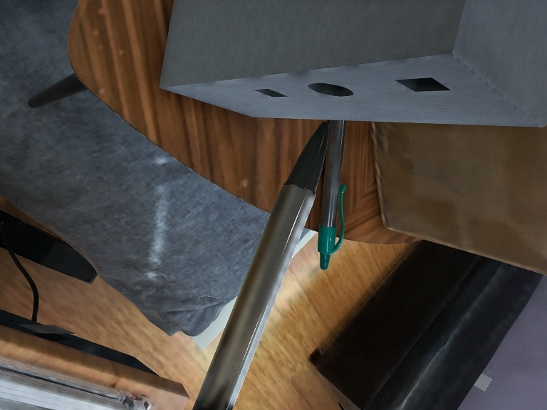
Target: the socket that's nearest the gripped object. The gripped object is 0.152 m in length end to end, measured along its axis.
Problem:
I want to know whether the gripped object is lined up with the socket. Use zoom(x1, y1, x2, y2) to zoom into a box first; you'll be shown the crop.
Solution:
zoom(220, 10, 420, 210)
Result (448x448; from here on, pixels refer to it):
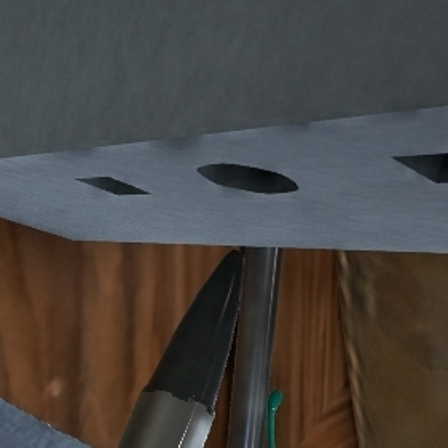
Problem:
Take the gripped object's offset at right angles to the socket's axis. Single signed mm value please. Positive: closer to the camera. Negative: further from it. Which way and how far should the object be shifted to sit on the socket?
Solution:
-2
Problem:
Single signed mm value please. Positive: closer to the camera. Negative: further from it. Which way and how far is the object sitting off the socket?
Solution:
2
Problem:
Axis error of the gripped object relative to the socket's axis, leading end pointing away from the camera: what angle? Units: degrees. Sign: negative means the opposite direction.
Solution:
12.2
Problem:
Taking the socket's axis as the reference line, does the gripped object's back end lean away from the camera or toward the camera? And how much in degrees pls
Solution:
12.2° toward
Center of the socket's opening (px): (247, 179)
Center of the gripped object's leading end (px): (237, 252)
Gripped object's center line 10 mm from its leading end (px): (205, 331)
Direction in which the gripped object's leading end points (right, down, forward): [0.37, -0.92, 0.10]
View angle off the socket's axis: 76.7°
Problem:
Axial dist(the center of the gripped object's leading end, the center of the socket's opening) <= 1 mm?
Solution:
No
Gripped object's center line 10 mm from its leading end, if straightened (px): (217, 338)
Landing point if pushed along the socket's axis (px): (254, 175)
